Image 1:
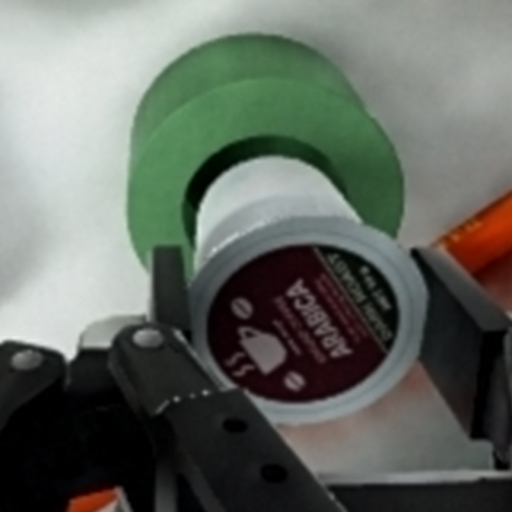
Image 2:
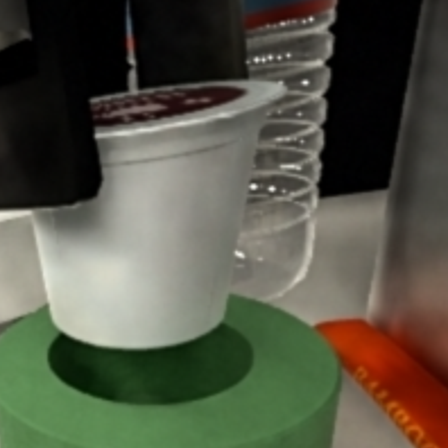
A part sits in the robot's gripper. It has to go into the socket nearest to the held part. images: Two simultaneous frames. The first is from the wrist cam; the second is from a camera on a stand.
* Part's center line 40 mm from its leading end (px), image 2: (130, 130)

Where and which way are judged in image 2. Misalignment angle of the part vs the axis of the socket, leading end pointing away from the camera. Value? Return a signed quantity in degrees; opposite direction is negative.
-1
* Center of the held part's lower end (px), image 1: (269, 220)
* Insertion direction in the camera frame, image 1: [0.01, -0.39, 0.92]
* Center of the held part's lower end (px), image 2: (133, 313)
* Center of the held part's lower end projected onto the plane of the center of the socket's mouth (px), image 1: (264, 203)

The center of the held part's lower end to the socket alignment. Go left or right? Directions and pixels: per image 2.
Right

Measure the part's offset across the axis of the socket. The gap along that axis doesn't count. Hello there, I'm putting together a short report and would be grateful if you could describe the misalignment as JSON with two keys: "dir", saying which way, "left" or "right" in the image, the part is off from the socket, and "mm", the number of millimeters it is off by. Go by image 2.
{"dir": "left", "mm": 2.0}
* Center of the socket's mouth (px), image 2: (144, 350)
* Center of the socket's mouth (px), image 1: (264, 211)

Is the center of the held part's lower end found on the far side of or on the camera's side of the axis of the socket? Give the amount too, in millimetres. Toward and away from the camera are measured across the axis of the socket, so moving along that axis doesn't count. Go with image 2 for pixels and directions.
Far side, 1.0 mm
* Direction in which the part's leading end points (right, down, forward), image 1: [0.00, -0.39, 0.92]
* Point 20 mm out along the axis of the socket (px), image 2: (142, 270)
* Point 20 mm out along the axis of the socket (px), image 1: (275, 250)
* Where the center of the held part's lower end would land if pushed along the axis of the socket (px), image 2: (134, 348)
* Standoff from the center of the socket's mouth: 9.1 mm

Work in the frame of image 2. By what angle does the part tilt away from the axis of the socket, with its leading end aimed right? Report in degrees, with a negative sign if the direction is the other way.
0
